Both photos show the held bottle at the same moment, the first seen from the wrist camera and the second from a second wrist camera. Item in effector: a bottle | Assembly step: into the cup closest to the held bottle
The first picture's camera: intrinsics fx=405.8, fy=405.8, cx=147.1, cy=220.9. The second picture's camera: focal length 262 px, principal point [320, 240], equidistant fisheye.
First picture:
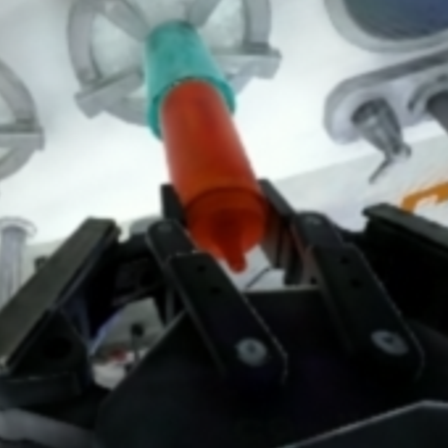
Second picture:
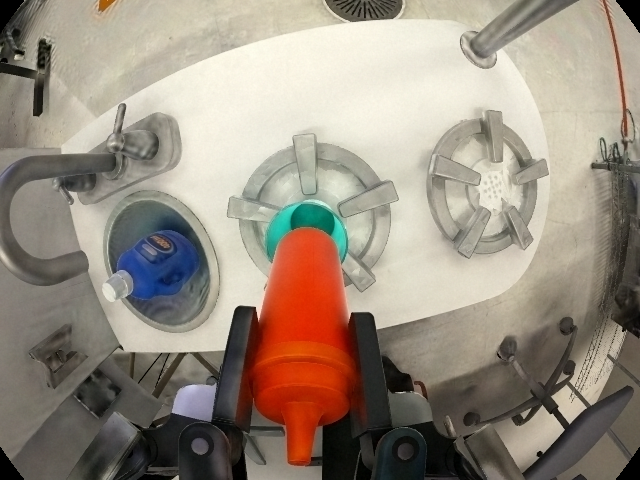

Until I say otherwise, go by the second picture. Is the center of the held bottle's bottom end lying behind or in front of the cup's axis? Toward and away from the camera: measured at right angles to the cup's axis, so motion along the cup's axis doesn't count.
behind

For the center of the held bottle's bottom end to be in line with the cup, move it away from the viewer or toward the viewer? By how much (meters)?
toward, 0.0052 m

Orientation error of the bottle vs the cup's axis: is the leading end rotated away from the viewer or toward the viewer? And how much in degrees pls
toward, 11°

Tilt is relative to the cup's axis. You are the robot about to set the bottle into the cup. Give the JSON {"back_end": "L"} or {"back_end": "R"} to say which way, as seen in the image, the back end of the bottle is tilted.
{"back_end": "R"}

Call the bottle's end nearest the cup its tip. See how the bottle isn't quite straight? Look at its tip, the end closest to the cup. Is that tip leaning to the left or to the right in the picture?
Left

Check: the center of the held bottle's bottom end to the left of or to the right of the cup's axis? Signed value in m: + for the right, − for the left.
0.0022

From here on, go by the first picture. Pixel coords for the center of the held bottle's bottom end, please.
[191, 111]

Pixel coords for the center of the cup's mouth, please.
[191, 114]

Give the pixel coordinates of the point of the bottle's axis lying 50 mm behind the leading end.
[207, 163]

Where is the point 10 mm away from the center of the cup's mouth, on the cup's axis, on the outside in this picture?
[195, 126]

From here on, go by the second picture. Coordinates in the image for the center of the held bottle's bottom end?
[307, 255]

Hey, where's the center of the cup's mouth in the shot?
[306, 243]

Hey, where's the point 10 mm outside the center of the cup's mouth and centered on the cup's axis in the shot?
[304, 248]

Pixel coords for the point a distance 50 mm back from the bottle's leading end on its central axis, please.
[304, 315]

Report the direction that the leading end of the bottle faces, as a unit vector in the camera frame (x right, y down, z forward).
[-0.02, -0.44, 0.90]

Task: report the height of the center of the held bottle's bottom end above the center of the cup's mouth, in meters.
0.0040 m

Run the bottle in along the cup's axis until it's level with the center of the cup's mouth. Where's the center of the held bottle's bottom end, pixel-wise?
[307, 253]

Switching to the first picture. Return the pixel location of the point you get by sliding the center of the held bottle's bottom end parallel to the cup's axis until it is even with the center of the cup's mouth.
[190, 106]
